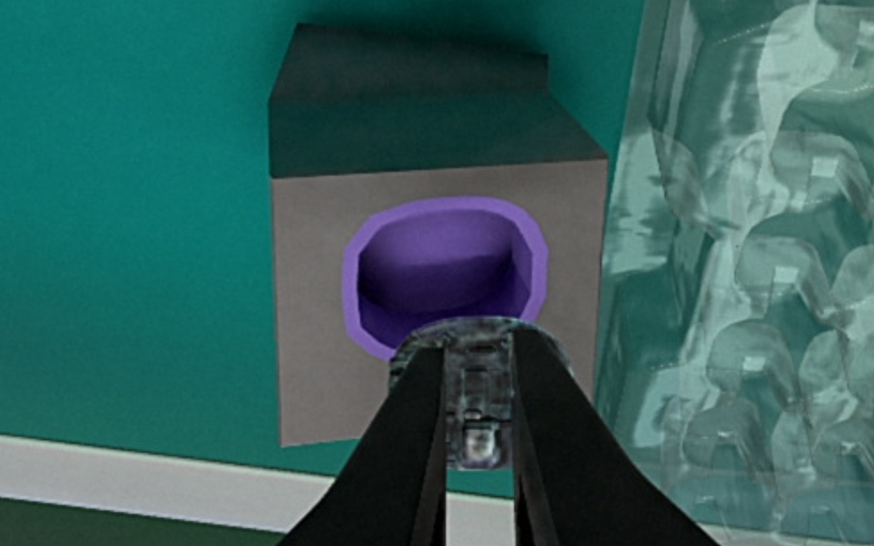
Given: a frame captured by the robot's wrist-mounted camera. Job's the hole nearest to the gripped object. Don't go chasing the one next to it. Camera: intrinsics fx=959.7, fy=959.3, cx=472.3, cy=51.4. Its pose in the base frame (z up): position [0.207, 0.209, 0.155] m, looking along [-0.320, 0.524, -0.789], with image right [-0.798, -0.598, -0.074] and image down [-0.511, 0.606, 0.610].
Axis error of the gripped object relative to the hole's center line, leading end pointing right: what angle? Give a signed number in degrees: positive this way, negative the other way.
9
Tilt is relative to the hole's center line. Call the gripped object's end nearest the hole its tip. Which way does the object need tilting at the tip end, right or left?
Left
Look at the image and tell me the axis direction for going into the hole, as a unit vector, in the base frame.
[0.00, 0.46, -0.89]
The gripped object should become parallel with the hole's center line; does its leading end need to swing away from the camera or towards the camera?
Towards
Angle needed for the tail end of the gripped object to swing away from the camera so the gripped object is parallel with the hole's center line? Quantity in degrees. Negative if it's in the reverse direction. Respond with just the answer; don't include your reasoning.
12
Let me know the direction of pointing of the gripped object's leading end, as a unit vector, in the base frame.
[-0.25, 0.44, -0.86]
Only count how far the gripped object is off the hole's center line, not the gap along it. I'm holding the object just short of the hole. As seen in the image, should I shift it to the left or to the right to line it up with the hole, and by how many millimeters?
To the right, 0.8 mm
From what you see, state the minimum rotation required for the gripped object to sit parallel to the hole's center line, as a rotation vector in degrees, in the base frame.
[0, -13, -7]
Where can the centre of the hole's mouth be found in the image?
(444, 282)
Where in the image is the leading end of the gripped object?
(479, 392)
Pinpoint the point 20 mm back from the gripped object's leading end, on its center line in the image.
(480, 480)
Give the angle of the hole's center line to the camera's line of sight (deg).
31°
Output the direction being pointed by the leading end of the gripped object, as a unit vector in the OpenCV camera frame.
[0.00, -0.13, 0.99]
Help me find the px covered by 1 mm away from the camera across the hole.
5.5
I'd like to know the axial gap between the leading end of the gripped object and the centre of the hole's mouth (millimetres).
29.3 mm
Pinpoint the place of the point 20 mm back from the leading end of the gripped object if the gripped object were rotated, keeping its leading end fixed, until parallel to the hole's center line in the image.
(517, 500)
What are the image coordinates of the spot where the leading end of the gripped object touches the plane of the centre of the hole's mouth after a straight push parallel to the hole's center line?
(439, 282)
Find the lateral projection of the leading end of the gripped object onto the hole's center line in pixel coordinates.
(485, 392)
